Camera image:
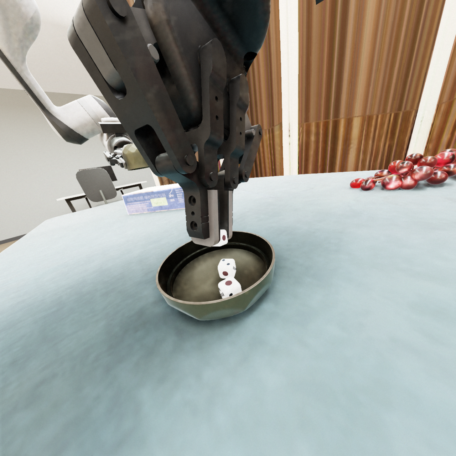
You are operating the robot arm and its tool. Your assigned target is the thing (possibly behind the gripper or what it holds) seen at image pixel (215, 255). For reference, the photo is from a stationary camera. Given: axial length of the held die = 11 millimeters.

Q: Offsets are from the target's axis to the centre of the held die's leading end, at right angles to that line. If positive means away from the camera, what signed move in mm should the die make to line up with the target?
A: -4.8 mm
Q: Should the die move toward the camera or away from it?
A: toward
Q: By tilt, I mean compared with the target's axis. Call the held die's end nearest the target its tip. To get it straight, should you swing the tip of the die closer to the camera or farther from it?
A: farther
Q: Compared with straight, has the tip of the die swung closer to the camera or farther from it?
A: closer
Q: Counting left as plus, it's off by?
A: -4.4 mm
